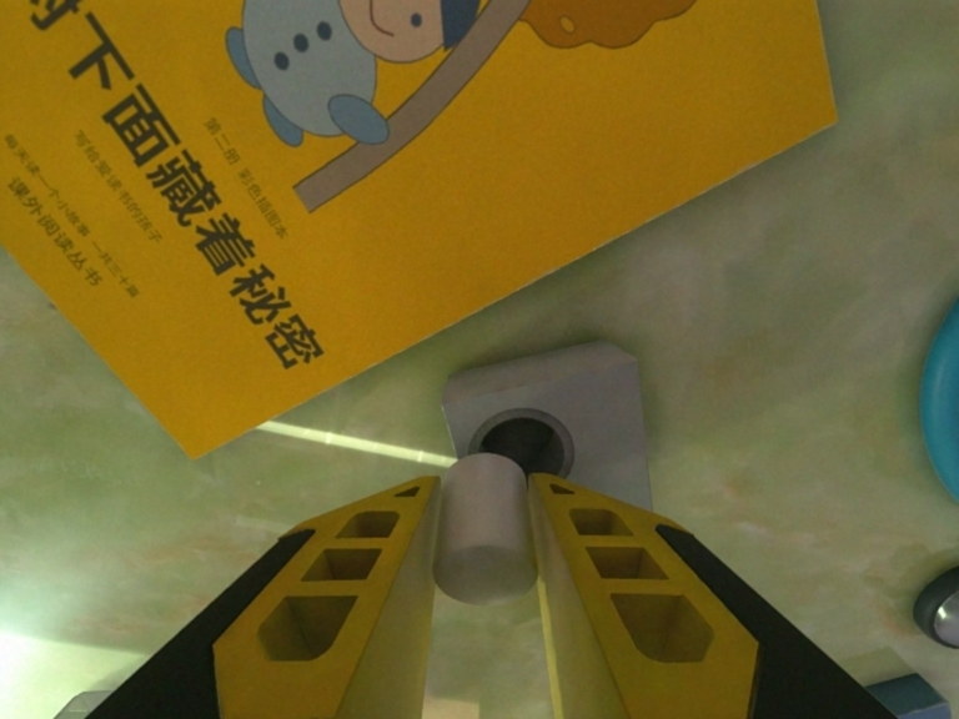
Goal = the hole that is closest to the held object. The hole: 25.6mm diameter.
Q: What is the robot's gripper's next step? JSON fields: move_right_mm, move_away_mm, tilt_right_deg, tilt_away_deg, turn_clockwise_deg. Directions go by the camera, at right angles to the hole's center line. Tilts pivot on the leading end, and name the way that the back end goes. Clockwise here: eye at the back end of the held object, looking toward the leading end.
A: {"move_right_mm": 11.5, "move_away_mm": -5.8, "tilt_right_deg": 2, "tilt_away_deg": -11, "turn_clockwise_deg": 0}
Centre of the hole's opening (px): [521, 456]
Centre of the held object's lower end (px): [484, 484]
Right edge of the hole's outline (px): [564, 452]
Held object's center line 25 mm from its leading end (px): [485, 574]
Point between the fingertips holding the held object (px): [484, 490]
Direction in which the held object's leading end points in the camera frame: [0.01, -0.47, 0.88]
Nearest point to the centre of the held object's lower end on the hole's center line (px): [522, 463]
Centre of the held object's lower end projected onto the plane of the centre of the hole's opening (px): [484, 477]
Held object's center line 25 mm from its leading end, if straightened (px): [486, 559]
